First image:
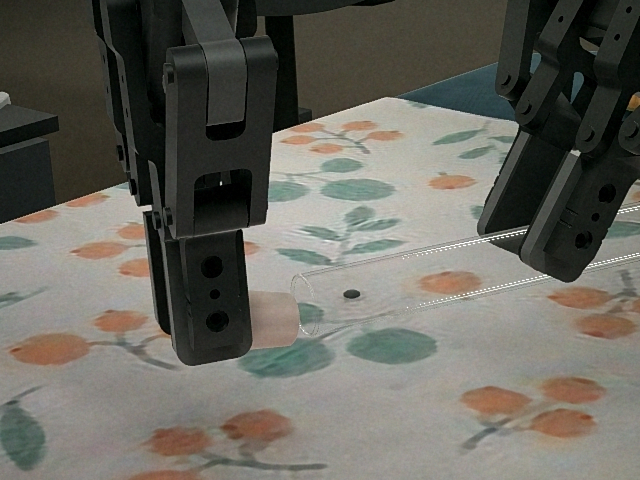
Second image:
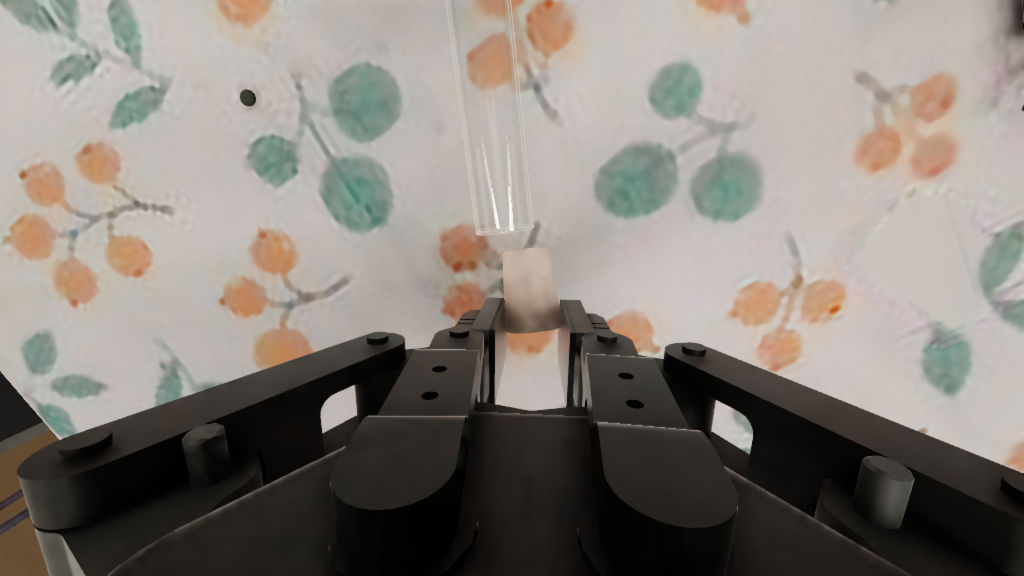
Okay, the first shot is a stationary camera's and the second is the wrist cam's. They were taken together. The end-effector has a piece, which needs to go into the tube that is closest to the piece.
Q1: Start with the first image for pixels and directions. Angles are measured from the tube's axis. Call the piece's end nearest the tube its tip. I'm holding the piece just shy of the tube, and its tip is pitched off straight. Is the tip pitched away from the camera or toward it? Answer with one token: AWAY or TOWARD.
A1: AWAY

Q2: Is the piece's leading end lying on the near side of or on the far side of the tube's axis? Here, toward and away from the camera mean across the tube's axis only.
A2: near side

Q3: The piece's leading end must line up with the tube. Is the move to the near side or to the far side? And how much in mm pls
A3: far side, 5.5 mm
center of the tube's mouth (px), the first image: [302, 305]
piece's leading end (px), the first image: [289, 319]
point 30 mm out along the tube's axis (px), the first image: [210, 326]
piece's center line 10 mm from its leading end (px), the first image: [258, 319]
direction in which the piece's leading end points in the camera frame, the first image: [0.90, 0.01, 0.43]
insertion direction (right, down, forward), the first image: [0.91, -0.19, 0.38]
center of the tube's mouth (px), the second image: [505, 231]
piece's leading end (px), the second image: [525, 250]
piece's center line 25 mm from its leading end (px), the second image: [533, 323]
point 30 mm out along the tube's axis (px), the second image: [514, 316]
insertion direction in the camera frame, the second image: [-0.11, -0.97, -0.21]
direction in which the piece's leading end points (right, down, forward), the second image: [-0.10, -1.00, -0.01]
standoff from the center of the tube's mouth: 7.3 mm
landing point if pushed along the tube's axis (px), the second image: [523, 229]
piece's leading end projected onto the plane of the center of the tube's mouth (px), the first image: [311, 314]

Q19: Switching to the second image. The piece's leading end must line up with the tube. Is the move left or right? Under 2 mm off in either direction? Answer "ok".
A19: left
